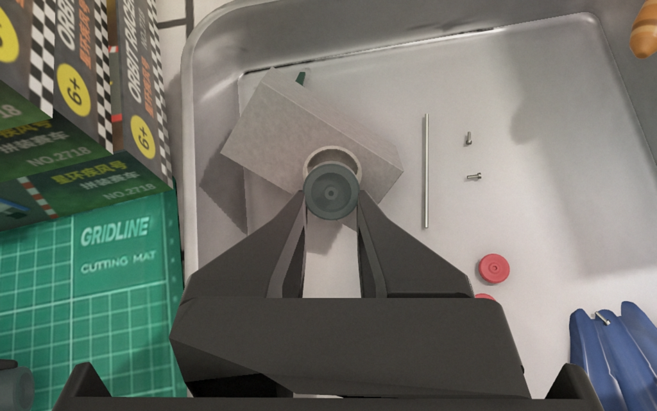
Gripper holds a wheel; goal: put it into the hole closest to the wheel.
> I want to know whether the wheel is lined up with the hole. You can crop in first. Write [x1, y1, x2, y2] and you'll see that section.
[280, 120, 390, 230]
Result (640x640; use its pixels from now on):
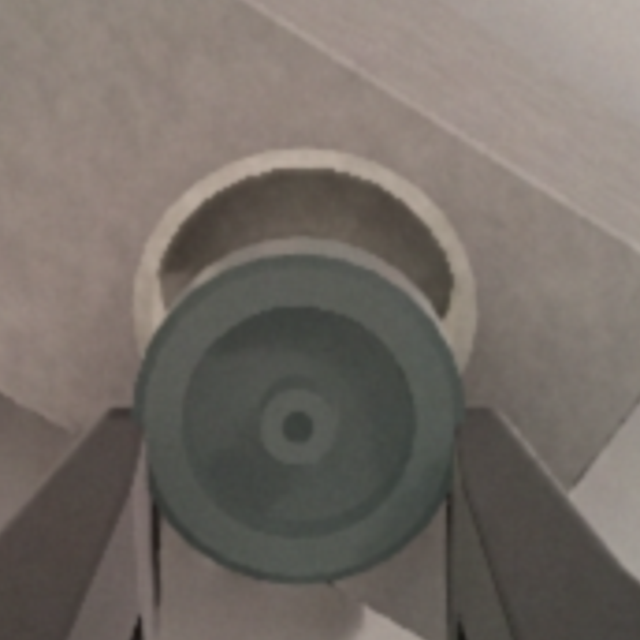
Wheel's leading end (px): (301, 394)
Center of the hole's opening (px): (304, 313)
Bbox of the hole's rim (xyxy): [153, 168, 456, 451]
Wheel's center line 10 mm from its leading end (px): (298, 420)
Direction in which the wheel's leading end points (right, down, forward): [0.02, -0.20, 0.98]
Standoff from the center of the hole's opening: 14.2 mm
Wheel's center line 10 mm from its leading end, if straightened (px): (298, 459)
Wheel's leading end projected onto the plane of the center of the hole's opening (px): (304, 312)

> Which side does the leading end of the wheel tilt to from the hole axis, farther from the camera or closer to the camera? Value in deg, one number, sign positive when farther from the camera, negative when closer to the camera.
15

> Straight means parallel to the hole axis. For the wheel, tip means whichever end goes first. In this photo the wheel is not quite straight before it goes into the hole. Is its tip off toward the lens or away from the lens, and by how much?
Away from the lens, 15°
